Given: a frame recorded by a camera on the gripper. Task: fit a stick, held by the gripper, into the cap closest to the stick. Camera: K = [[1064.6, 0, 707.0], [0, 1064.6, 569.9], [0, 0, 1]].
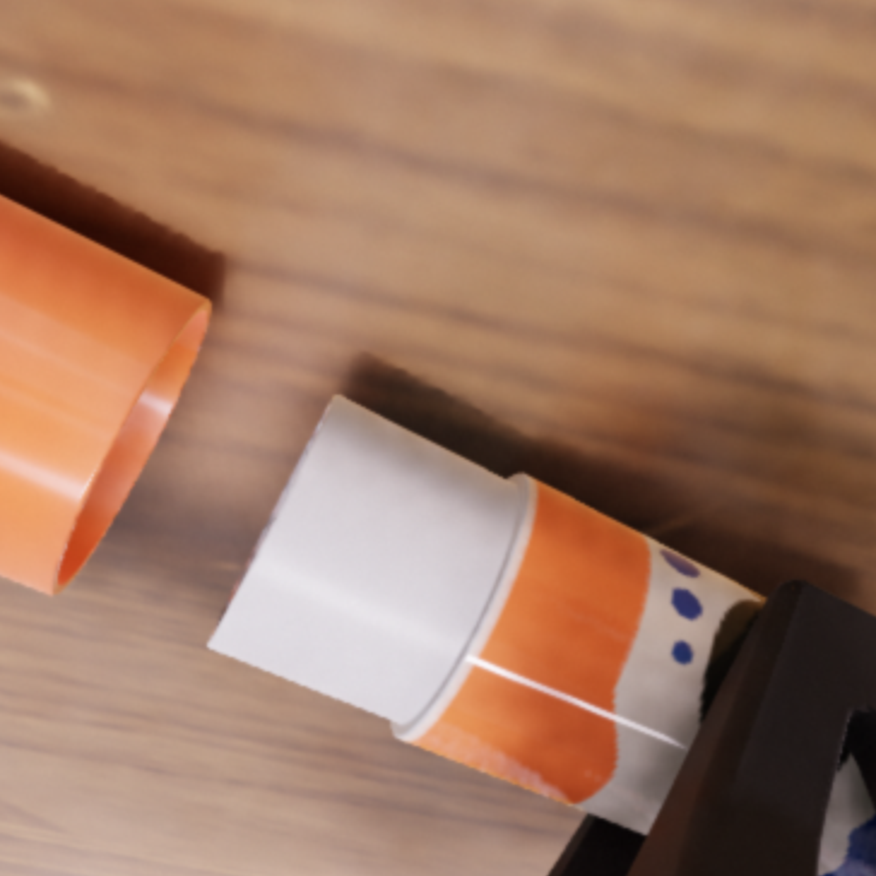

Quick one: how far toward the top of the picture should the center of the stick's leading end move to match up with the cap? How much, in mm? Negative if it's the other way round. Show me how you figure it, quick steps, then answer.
Leading end at (271, 517), cap at (135, 446)
Gap along the axis ≈ 11.8 mm
Pushed straight in, it lands at (131, 454)
Its miss has a component of 9.1 px toward the bottom of the picture
Scale that way ≈ 12.23 px/mm
Offset = 9.1 / 12.23 = 0.7 mm
So: 0.7

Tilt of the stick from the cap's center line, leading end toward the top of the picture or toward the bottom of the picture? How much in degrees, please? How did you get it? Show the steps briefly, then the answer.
Leading end at (271, 517)
50 mm back along its center line: (740, 729)
If it were straight, that would be at (741, 729)
The difference has a component of 0.7 px toward the bottom of the picture
At about 9.67 px/mm, that's 0.7 / 9.67 = 0.1 mm
Its tail end leans asin(0.1 / 50) = 0° that way
So: 0 degrees

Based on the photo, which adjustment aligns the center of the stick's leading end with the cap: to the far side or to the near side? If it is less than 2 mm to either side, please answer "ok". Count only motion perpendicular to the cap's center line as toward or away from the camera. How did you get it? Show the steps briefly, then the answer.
Leading end at (271, 517), cap at (135, 446)
Gap along the axis ≈ 11.8 mm
Pushed straight in, it lands at (131, 454)
Its miss has a component of 0.4 px to the near side
Scale that way ≈ 1.38 px/mm
Offset = 0.4 / 1.38 = 0.3 mm
So: ok

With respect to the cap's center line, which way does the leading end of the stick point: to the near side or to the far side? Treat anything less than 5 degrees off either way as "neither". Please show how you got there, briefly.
Leading end at (271, 517)
50 mm back along its center line: (740, 729)
If it were straight, that would be at (741, 729)
The difference has a component of 0.1 px to the far side
At about 4.44 px/mm, that's 0.1 / 4.44 = 0.0 mm
Its tail end leans asin(0.0 / 50) = 0° that way
So: neither
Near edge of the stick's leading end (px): (274, 519)
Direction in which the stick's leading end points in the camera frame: [-0.82, -0.42, -0.38]
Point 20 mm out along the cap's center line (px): (364, 550)
